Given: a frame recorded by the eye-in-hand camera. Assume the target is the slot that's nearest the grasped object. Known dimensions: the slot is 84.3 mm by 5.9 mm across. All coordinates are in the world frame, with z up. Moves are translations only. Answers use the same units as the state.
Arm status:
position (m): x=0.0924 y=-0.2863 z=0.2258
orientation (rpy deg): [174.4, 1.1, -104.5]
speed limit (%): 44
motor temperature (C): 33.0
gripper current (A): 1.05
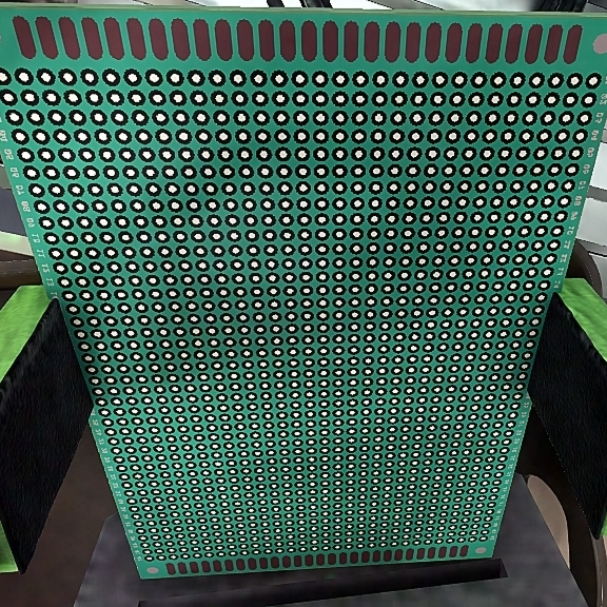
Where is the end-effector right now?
x=0.0924 y=-0.2863 z=0.2258

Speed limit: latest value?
44%
